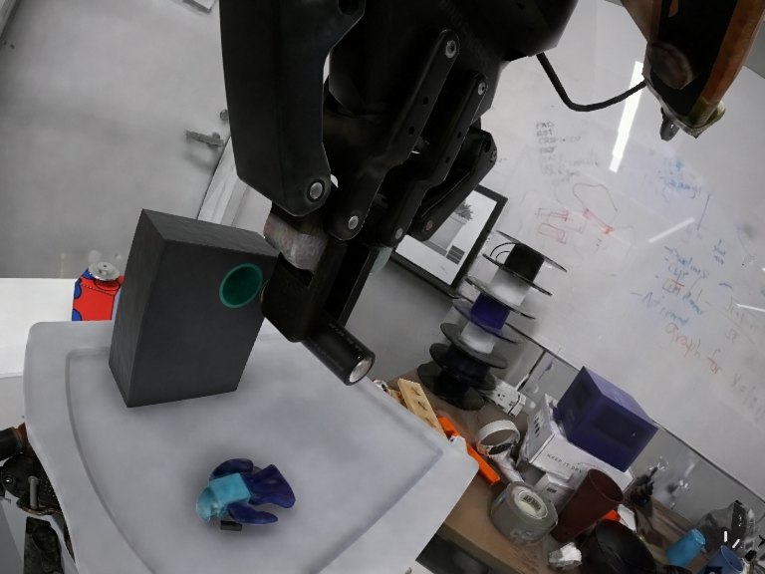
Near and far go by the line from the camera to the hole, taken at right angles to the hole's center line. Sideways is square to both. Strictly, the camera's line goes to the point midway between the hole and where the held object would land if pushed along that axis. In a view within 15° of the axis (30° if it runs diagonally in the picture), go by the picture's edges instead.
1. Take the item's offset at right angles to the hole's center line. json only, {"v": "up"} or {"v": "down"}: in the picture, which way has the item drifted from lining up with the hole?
{"v": "up"}
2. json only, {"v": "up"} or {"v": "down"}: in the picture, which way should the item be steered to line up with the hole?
{"v": "down"}
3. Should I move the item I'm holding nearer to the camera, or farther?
I should move it nearer.
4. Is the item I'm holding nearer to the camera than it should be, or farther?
It's farther than it should be.
